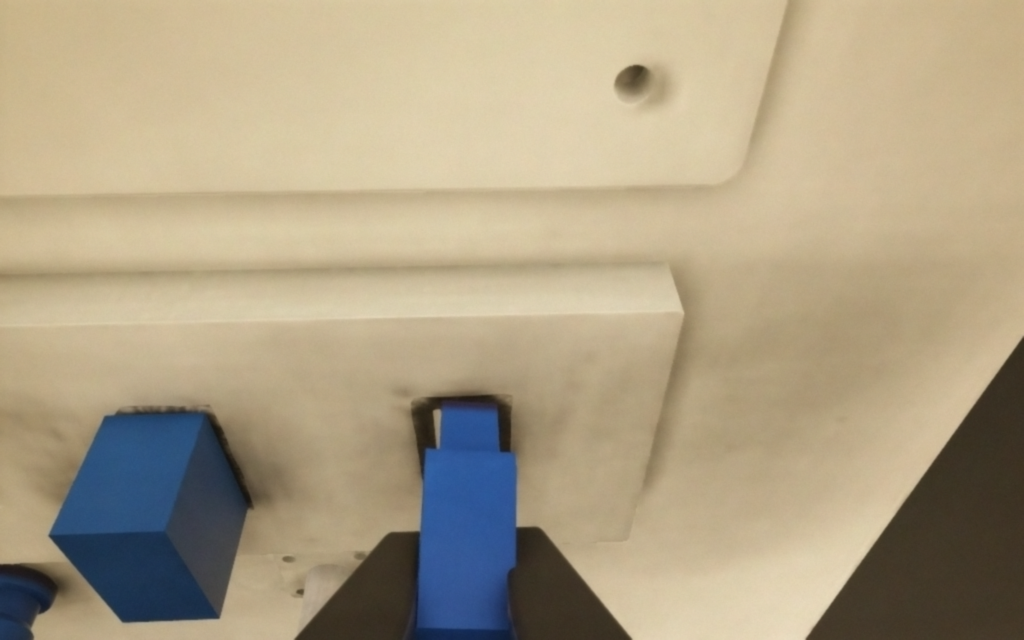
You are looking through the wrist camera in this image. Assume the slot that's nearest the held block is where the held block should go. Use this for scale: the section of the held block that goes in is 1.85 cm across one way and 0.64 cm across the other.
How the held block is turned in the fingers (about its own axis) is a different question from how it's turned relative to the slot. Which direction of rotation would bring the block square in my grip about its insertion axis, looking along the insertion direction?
Counterclockwise

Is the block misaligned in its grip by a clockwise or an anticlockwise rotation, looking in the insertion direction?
Clockwise

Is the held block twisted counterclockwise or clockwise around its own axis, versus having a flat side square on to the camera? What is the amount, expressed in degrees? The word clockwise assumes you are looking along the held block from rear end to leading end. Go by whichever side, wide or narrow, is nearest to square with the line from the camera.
clockwise, 4.0°

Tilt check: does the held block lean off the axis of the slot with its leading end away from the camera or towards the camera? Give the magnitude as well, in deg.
away, 12.0°

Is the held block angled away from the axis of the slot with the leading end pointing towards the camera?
no

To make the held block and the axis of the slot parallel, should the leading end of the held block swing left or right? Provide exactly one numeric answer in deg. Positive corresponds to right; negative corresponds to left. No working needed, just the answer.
-0.2

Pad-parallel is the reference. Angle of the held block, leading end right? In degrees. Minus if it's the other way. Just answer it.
-0.4

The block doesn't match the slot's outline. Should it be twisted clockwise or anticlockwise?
anticlockwise

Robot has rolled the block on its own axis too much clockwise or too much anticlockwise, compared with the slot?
clockwise

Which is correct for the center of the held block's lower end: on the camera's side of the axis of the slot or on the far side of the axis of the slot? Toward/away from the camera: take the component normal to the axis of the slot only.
camera's side

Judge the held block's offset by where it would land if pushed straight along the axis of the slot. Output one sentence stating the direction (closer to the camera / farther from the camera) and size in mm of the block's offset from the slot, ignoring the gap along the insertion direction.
The block is 4.7 mm closer to the camera.
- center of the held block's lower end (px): (463, 461)
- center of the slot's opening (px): (464, 455)
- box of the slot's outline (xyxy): [431, 407, 493, 497]
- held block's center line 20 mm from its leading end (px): (462, 600)
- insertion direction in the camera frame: [-0.05, -0.69, 0.72]
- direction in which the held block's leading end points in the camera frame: [-0.05, -0.52, 0.85]
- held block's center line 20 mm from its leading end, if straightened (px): (463, 623)
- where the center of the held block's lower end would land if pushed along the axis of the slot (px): (463, 433)
